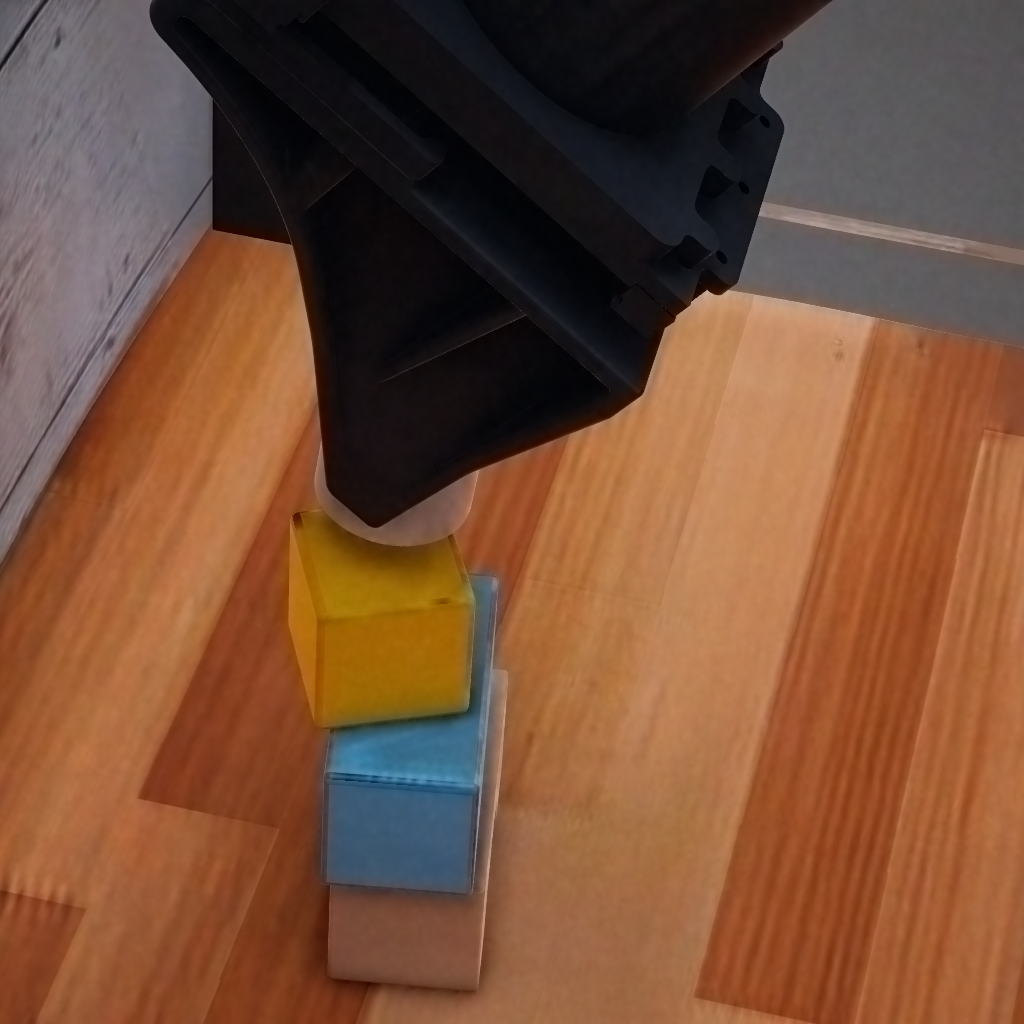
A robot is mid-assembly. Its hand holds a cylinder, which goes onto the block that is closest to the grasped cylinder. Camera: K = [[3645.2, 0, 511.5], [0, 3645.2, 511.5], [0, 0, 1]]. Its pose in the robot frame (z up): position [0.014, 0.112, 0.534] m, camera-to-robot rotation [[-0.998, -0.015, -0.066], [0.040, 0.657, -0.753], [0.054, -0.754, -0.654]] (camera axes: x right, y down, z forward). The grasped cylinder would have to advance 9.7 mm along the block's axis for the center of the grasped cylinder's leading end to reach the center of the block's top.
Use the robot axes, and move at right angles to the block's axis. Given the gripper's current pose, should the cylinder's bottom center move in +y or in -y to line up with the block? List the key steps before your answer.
Move right ≈ -1.4 mm, along [-1.00, 0.04, 0.00]
Move away from the camera ≈ -5.7 mm, along [-0.04, -1.00, 0.00]
y: -1.4 × 0.04 + -5.7 × -1.0 = 5.6 mm
Final answer: +y
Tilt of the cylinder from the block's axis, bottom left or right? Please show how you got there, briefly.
Bottom at (392, 494)
10 mm back along its center line: (400, 453)
If it were straight, that would be at (394, 452)
The difference has a component of 6.2 px right
At about 5.52 px/mm, that's 6.2 / 5.52 = 1.1 mm
Its upper end leans asin(1.1 / 10) = 6° that way, so its bottom points left
Final answer: left
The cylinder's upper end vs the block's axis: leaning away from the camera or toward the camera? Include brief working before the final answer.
If it were straight, the cylinder would be seen about 49° from end-on
It's seen about 48° from end-on
Its upper end leans 49 - 48 = 1° toward the camera, so its bottom points away from the camera
Final answer: toward
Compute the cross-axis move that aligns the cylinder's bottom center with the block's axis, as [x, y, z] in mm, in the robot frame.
[1.7, 5.7, 0.0]
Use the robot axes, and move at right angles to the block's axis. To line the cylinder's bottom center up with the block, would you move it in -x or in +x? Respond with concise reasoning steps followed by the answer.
Move right ≈ -1.4 mm, along [-1.00, 0.04, 0.00]
Move away from the camera ≈ -5.7 mm, along [-0.04, -1.00, 0.00]
x: -1.4 × -1.0 + -5.7 × -0.04 = 1.6 mm
Final answer: +x
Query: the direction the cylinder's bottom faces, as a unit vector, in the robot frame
[0.11, -0.03, -0.99]
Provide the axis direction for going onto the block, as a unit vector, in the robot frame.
[0.00, 0.00, -1.00]
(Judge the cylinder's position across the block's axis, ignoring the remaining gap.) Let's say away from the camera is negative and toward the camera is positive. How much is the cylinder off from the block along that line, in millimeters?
-5.7 mm
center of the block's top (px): (382, 553)
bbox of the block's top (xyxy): [289, 493, 477, 617]
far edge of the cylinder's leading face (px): (394, 441)
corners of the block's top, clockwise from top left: (289, 509), (443, 493), (477, 599), (318, 617)
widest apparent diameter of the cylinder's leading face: 159 px
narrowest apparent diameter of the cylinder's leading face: 106 px
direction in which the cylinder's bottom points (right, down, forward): [-0.17, 0.73, 0.67]
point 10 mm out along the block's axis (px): (383, 512)
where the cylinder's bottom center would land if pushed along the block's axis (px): (390, 533)
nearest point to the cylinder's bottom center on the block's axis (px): (383, 514)
